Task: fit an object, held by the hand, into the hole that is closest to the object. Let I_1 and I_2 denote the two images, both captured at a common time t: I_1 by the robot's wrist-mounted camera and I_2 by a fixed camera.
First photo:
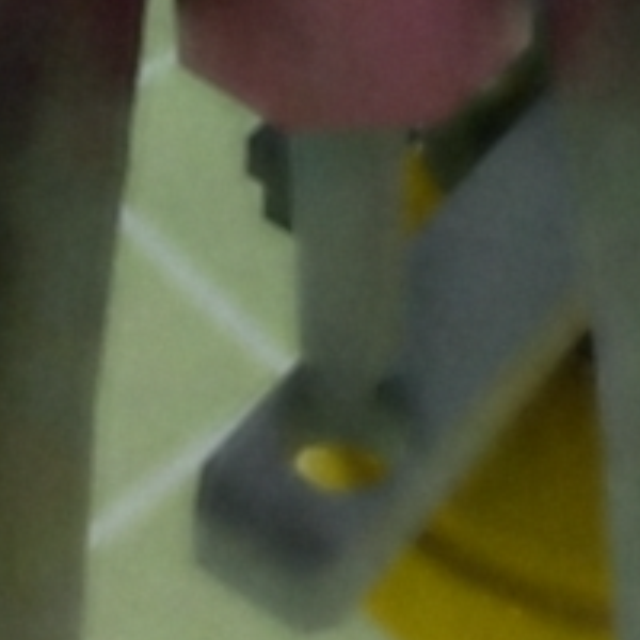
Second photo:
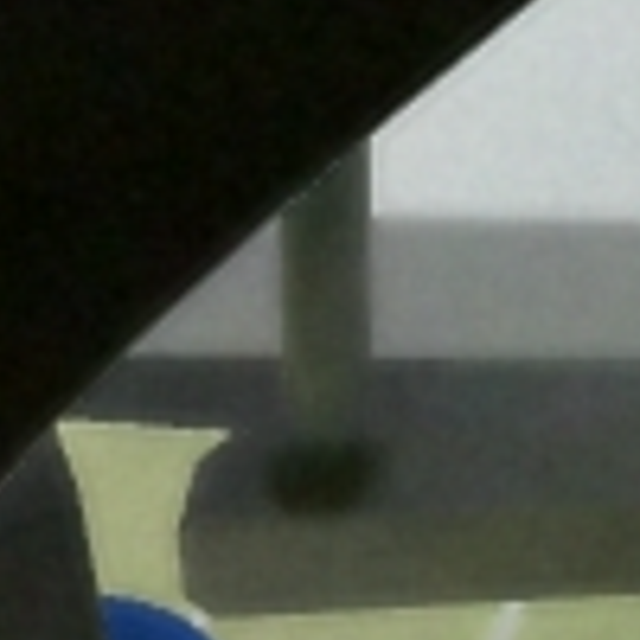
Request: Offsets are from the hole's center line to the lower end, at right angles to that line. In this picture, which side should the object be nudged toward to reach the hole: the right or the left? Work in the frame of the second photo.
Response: It should be nudged toward the left.
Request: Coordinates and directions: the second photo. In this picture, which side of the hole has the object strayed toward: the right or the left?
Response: It has strayed toward the right.
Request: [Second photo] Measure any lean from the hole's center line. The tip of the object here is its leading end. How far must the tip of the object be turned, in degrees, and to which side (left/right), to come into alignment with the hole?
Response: 2 degrees, right
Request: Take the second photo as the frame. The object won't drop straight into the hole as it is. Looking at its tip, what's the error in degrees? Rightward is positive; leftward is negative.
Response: -2°
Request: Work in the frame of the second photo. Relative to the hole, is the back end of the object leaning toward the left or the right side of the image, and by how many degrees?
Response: Toward the right side, 2 degrees
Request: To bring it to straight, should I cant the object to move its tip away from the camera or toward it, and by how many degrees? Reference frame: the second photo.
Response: Tip away from the camera, 5°
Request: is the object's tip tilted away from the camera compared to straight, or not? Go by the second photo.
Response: no
